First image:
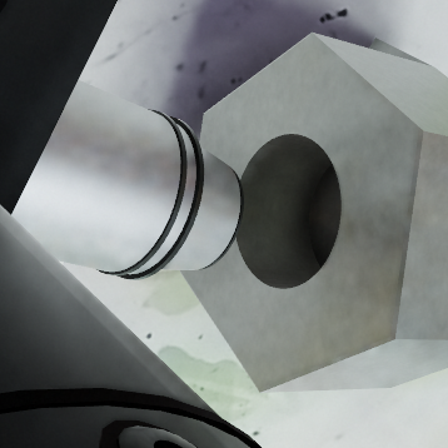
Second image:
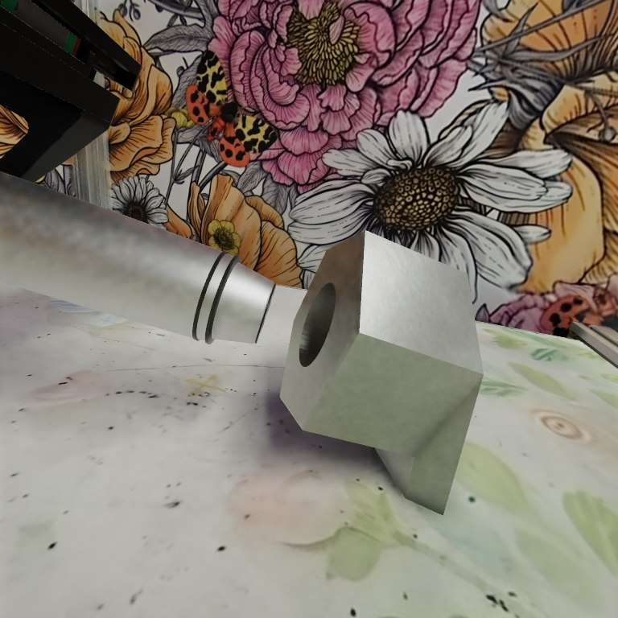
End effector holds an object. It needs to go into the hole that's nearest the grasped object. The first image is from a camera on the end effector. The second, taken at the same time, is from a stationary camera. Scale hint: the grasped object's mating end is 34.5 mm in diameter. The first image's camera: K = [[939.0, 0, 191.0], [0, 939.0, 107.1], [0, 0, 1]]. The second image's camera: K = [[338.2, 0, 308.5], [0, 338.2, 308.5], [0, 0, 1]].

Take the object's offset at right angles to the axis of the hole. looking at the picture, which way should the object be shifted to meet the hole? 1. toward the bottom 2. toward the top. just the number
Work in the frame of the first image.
2

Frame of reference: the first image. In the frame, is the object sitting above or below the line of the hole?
Below

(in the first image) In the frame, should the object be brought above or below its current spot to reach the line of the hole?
Above

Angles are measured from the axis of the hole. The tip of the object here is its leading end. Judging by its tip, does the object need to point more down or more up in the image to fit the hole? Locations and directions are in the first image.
up

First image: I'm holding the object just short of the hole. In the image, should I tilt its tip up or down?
Up

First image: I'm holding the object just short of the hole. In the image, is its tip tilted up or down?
Down

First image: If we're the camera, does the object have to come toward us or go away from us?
toward us

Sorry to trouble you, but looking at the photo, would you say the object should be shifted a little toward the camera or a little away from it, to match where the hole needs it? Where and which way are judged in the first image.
toward
